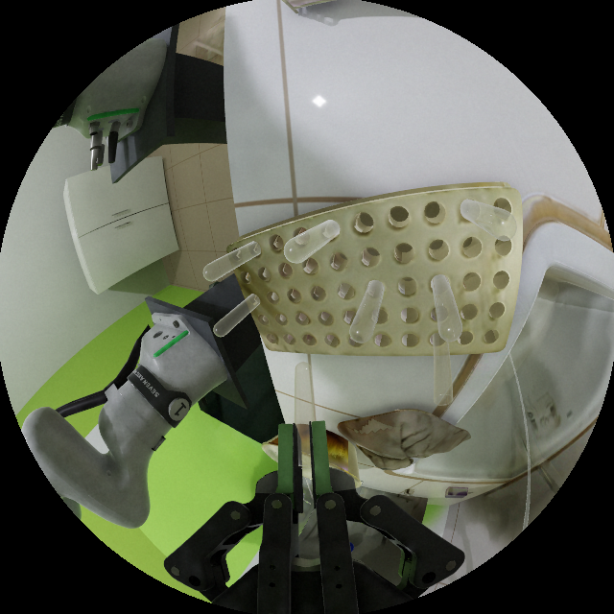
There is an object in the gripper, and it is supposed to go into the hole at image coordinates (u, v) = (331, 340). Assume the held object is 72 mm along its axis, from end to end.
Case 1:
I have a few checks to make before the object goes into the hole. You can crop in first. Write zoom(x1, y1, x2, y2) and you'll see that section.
zoom(220, 290, 360, 430)
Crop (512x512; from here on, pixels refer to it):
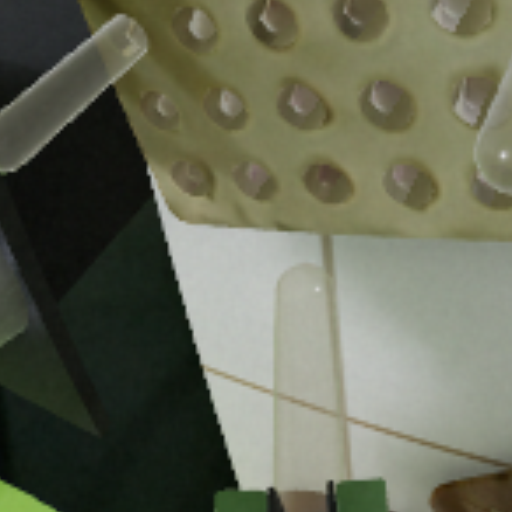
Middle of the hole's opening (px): [407, 185]
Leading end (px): [304, 269]
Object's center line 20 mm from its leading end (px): [306, 357]
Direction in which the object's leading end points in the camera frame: [-0.03, -0.60, 0.80]
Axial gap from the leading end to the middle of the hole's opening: 35.6 mm
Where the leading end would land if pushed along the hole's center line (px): [372, 158]
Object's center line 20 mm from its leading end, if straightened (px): [256, 345]
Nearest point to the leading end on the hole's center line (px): [345, 300]

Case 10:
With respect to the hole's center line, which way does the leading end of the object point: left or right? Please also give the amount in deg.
Left, 25.3°

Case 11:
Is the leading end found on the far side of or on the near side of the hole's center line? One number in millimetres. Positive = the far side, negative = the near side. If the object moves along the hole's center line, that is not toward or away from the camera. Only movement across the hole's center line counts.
-2.0
